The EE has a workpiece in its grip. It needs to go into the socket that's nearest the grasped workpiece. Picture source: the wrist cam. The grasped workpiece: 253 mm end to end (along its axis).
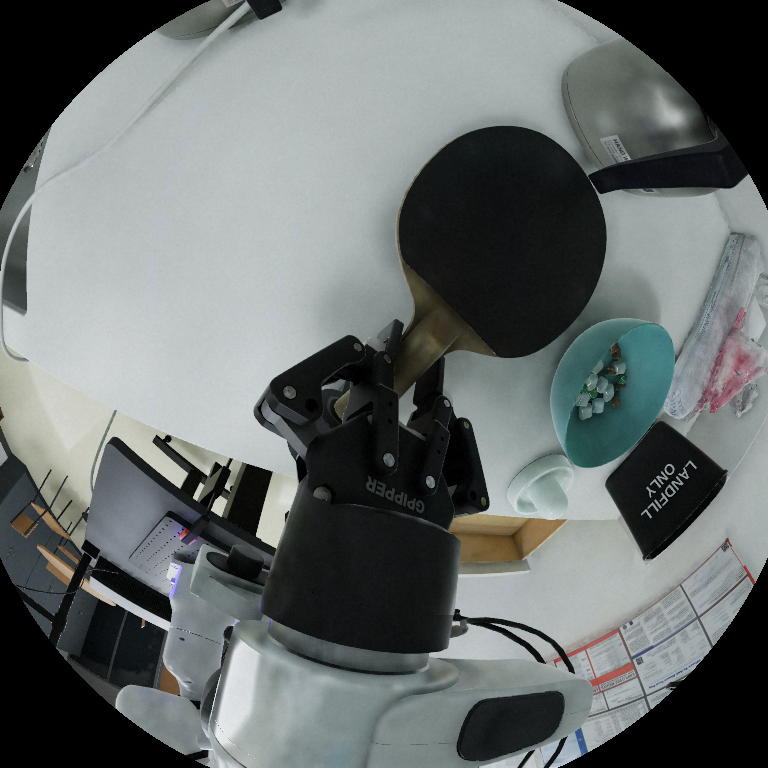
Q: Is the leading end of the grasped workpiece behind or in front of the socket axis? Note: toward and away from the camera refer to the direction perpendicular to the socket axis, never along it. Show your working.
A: Leading end at [351, 419], socket at [350, 417]
Gap along the axis ≈ 3.6 mm
Pushed straight in, it lands at [348, 422]
Its miss has a component of 4.9 px toward the viewer
Scale that way ≈ 0.65 px/mm
Offset = 4.9 / 0.65 = 7.5 mm
Answer: in front
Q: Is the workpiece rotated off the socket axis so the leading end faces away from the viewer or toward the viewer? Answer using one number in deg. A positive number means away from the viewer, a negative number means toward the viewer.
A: -3
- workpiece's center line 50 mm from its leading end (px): [399, 368]
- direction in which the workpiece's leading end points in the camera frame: [-0.66, 0.71, 0.26]
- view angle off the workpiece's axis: 65°
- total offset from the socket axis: 7.7 mm
